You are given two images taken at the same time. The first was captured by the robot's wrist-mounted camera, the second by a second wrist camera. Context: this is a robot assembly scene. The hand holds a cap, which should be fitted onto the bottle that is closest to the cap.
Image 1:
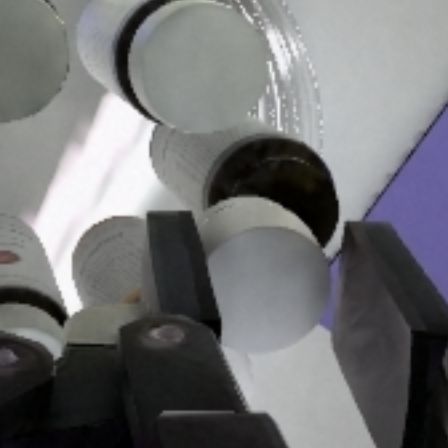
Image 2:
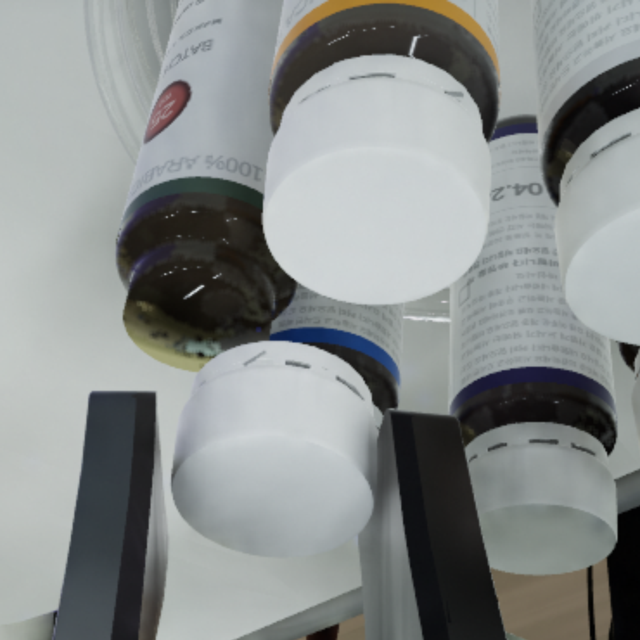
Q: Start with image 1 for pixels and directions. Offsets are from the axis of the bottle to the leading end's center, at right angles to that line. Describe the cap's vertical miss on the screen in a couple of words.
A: Too far down

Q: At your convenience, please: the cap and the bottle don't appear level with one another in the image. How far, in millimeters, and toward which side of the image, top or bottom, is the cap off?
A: Toward the bottom, 4 mm

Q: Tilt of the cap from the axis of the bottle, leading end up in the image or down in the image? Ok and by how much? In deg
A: Up, 8°
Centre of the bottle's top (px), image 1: (288,214)
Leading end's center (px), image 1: (242,256)
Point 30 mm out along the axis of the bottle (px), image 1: (351,260)
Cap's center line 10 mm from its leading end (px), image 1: (258,281)
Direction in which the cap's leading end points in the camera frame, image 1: [-0.11, -0.30, 0.95]
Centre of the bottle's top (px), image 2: (195,328)
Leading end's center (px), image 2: (280,406)
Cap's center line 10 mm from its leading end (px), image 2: (273,475)
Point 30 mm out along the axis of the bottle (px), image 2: (154,546)
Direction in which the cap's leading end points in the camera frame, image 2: [0.11, -0.74, 0.66]
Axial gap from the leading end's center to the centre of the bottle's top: 13 mm
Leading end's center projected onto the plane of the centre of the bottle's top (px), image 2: (291,320)
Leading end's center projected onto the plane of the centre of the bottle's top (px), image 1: (222,237)

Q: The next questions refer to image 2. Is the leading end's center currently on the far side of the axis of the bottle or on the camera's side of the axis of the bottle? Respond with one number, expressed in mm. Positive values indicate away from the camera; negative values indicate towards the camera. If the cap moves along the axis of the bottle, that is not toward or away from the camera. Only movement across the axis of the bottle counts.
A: -4

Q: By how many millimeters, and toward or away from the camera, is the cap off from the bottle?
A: 4 mm toward the camera.

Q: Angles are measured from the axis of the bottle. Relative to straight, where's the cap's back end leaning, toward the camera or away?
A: It's leaning toward the camera.

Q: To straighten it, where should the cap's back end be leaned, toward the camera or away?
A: It should be leaned away from the camera.
